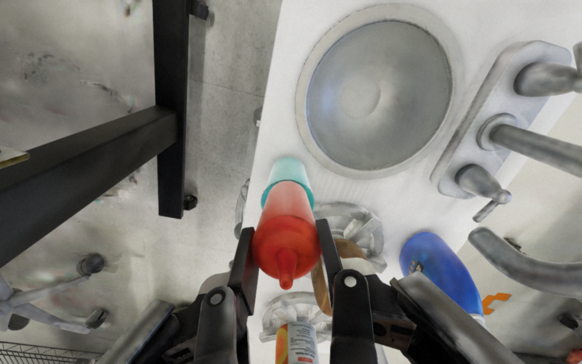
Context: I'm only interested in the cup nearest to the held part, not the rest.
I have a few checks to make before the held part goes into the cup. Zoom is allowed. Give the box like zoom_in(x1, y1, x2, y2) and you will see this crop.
zoom_in(150, 104, 410, 364)
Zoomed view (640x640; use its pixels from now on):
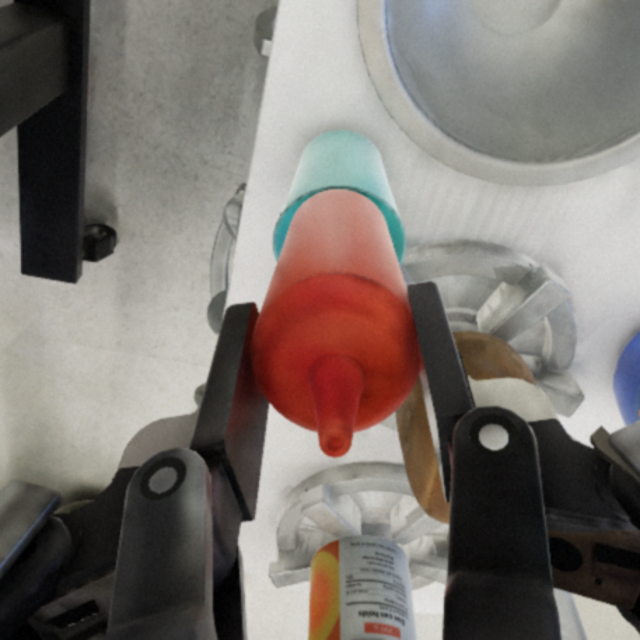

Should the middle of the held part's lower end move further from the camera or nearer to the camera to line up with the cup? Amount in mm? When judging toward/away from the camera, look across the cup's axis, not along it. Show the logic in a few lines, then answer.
Leading end at (338, 236), cup at (339, 245)
Gap along the axis ≈ 7.1 mm
Pushed straight in, it lands at (338, 225)
Its miss has a component of 20.2 px nearer to the camera
Scale that way ≈ 2.36 px/mm
Offset = 20.2 / 2.36 = 8.6 mm
So: Further, 8.6 mm

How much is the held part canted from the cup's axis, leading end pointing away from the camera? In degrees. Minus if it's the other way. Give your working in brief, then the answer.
If it were straight, the held part would be seen about 32° from end-on
It's seen about 17° from end-on
Its tail end leans 32 - 17 = 15° nearer to the camera, so its leading end points further from the camera
So: 15

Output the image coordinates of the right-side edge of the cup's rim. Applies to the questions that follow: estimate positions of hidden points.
(403, 247)

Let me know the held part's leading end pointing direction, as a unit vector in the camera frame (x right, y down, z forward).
[-0.01, -0.21, 0.98]
